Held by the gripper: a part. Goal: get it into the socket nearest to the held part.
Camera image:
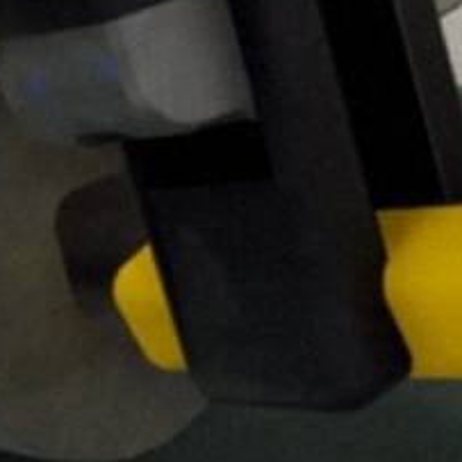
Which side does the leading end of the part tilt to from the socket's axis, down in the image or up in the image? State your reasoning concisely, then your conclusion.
Leading end at (157, 296)
30 mm back along its center line: (377, 292)
If it were straight, that would be at (384, 316)
The difference has a component of 24.2 px up in the image
At about 11.35 px/mm, that's 24.2 / 11.35 = 2.1 mm
Its rear end leans asin(2.1 / 30) = 4° that way, so its leading end points down in the image
Final answer: Down
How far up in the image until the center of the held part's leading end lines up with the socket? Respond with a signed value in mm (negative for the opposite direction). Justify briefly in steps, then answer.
Leading end at (157, 296), socket at (114, 242)
Gap along the axis ≈ 7.6 mm
Pushed straight in, it lands at (108, 292)
Its miss has a component of 49.4 px down in the image
Scale that way ≈ 9.6 px/mm
Offset = 49.4 / 9.6 = 5.1 mm
Final answer: 5.1
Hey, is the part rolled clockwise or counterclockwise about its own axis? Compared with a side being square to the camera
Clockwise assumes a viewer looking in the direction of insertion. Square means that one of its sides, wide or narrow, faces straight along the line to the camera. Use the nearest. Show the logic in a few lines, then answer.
Across its leading end, its midline runs from (131, 250) to (181, 341)
Square to the camera, that would run from (156, 240) to (157, 352)
So it's rolled about 35° counterclockwise
Final answer: Counterclockwise
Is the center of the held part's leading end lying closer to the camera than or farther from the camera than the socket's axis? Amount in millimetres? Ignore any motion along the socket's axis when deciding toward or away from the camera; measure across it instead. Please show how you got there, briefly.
Leading end at (157, 296), socket at (114, 242)
Gap along the axis ≈ 7.6 mm
Pushed straight in, it lands at (108, 292)
Its miss has a component of 2.6 px closer to the camera
Scale that way ≈ 7.3 px/mm
Offset = 2.6 / 7.3 = 0.4 mm
Final answer: 0.4 mm closer
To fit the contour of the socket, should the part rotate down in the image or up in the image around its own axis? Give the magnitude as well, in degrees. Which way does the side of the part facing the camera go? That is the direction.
14° up
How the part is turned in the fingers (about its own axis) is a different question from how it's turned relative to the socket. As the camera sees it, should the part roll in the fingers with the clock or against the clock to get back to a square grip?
with the clock
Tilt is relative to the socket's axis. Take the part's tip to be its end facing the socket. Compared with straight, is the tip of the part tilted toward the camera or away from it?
The tip is tilted 2° away from the camera.
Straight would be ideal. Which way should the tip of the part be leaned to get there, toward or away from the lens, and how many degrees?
Toward the lens, 2°
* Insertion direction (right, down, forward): [-0.71, 0.00, 0.70]
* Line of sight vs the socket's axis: 41°
